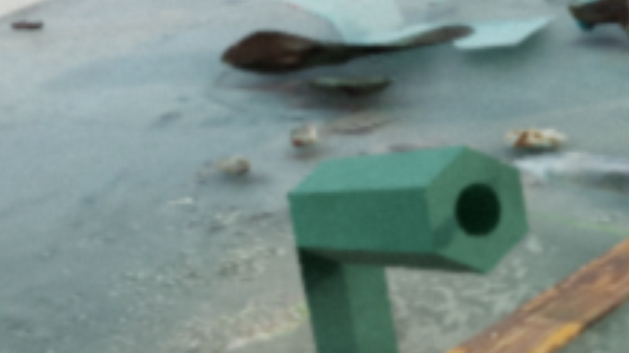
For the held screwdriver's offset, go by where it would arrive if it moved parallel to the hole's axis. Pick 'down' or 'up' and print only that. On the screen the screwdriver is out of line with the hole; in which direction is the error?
up

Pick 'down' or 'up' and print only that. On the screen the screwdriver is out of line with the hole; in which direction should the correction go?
down

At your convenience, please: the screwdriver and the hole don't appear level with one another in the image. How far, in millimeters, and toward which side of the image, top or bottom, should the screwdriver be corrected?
Toward the bottom, 8.2 mm

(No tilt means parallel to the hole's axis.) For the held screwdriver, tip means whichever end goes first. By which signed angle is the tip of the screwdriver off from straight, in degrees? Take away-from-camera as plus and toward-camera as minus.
+4°

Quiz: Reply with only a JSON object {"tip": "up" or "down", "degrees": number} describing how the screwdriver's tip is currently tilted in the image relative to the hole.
{"tip": "up", "degrees": 6}

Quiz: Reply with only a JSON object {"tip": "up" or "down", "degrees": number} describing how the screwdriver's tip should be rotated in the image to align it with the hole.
{"tip": "down", "degrees": 6}

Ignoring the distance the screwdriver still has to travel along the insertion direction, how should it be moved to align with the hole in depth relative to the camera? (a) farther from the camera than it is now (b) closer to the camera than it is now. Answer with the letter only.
b

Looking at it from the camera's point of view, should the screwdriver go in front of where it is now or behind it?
front
